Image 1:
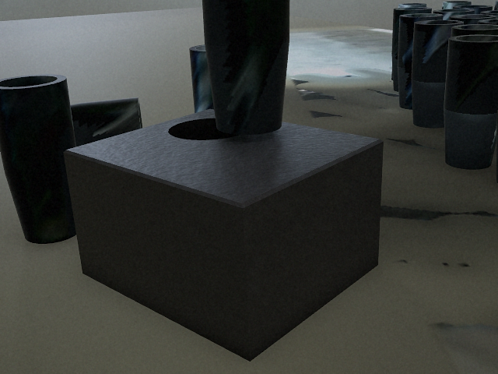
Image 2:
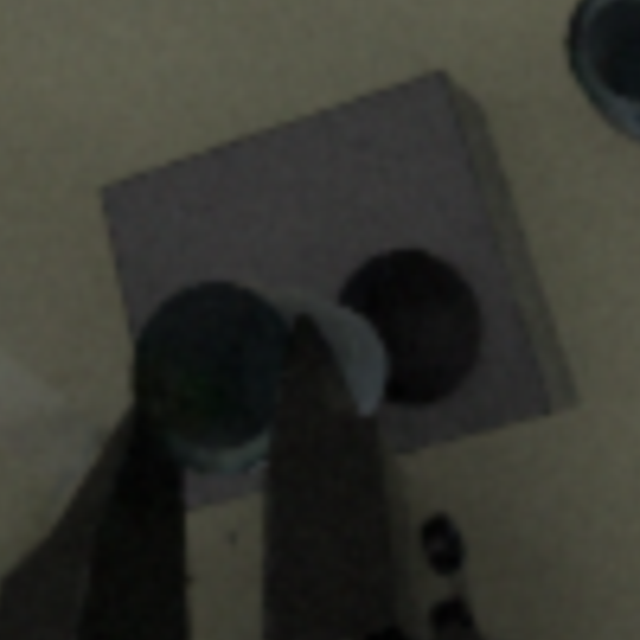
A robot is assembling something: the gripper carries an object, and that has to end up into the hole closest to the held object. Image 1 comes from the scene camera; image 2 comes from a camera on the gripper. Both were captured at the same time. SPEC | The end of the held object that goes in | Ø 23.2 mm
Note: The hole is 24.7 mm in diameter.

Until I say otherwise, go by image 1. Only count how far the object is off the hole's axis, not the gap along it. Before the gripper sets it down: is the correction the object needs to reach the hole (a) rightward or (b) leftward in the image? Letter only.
b
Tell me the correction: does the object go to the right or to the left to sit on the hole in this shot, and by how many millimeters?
To the left, 11.7 millimeters
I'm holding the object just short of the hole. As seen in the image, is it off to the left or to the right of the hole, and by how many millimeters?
To the right, 11.7 mm
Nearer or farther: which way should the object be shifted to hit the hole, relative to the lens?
Farther
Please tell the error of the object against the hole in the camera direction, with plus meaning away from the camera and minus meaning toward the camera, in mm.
-7.4 mm
